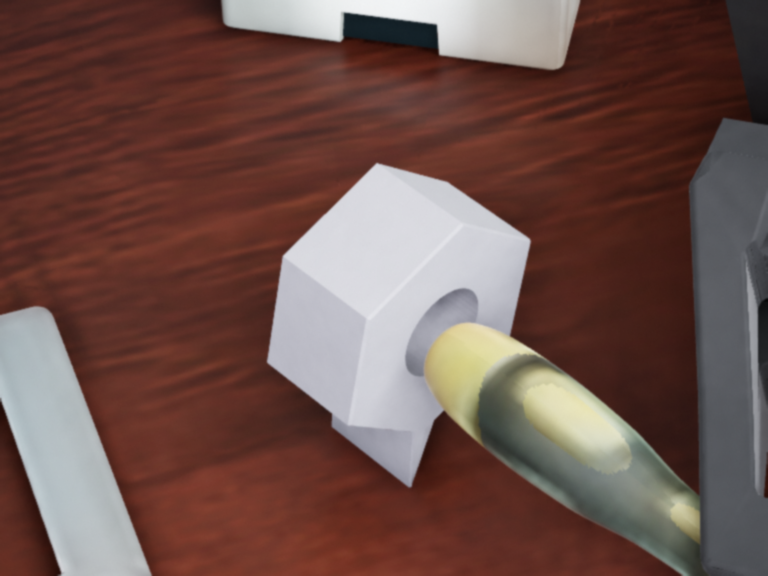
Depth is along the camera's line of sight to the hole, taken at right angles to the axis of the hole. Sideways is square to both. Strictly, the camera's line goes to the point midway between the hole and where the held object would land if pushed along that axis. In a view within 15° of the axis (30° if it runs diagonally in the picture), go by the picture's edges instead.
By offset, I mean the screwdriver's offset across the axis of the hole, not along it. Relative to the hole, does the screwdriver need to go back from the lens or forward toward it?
Back from the lens, 3 mm.

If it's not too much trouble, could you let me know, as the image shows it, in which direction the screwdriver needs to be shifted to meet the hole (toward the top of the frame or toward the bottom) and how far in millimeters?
Toward the top of the frame, 2 mm

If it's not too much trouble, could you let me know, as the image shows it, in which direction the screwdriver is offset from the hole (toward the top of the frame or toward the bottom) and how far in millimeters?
Toward the bottom of the frame, 2 mm

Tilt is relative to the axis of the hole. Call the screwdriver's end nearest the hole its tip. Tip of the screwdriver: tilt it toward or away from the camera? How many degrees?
Toward, 6°

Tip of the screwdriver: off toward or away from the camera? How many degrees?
Away, 6°

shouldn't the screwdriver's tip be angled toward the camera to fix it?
yes
